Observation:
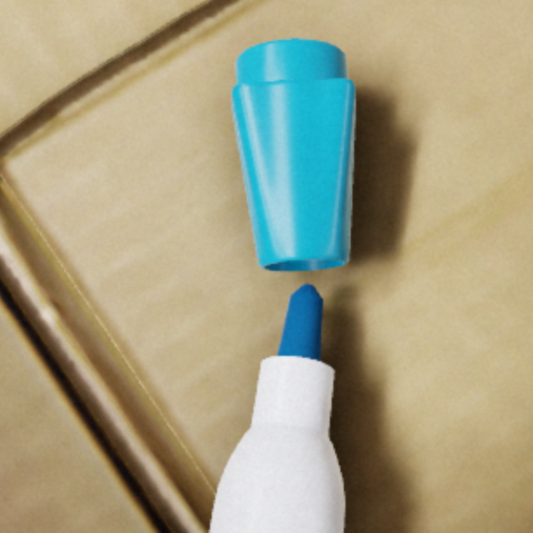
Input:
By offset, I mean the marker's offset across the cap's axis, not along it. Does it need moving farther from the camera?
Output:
No.
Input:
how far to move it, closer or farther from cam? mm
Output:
closer, 2.9 mm
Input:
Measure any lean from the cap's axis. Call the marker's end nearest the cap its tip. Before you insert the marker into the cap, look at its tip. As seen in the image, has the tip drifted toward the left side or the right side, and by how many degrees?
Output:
The right side, 10 degrees
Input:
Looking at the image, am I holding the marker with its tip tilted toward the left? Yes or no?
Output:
No
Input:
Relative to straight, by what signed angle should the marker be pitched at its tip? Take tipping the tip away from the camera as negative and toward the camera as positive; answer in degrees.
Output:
+15°
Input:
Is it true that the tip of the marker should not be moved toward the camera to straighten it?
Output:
No
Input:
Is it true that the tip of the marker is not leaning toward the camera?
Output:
Yes
